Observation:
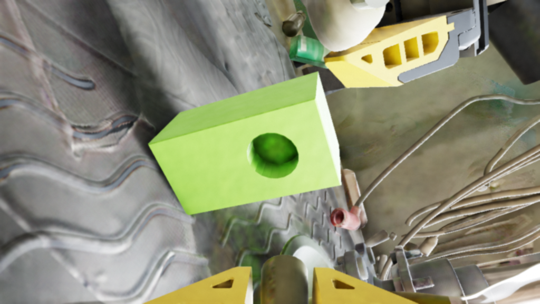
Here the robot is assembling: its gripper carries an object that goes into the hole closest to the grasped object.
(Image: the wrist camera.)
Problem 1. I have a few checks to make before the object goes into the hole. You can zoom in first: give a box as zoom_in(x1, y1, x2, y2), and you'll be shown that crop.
zoom_in(180, 34, 450, 304)
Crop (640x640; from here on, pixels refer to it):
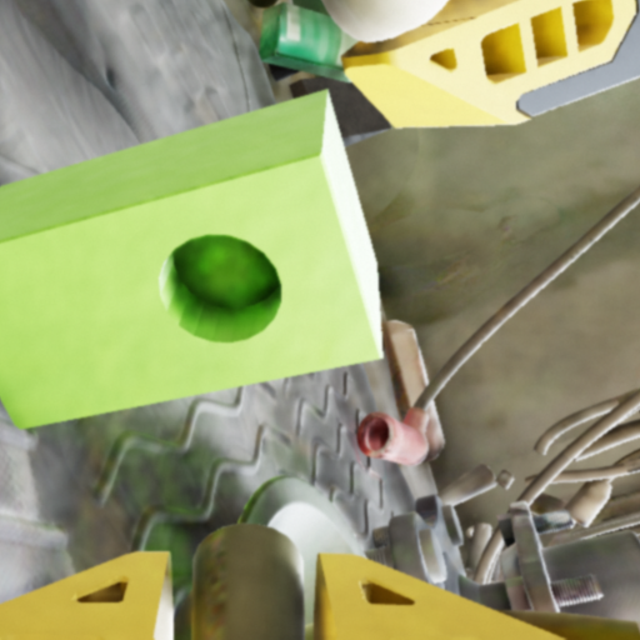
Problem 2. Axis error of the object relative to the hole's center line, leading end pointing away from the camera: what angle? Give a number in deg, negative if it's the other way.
3
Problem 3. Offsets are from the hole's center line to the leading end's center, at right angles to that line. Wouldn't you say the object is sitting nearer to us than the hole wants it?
No
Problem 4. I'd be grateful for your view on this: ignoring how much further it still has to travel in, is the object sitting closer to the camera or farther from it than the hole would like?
farther
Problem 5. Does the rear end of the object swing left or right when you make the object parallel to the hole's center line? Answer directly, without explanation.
Left
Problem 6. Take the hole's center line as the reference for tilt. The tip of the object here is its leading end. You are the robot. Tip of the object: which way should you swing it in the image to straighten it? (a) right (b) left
a
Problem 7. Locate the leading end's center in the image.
(247, 562)
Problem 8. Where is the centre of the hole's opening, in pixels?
(219, 290)
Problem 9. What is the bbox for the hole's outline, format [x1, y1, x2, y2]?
[159, 234, 281, 342]
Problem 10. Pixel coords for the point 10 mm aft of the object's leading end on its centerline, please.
(248, 629)
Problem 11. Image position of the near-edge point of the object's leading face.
(257, 521)
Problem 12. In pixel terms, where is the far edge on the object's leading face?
(238, 601)
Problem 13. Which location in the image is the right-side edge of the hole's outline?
(281, 303)
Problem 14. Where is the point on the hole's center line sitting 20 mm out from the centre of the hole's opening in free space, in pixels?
(198, 364)
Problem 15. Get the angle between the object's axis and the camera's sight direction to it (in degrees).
46
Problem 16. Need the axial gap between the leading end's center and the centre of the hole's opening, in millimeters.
34.5
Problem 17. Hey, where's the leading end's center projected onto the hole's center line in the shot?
(177, 435)
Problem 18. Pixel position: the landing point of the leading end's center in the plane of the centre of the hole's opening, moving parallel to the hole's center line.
(271, 398)
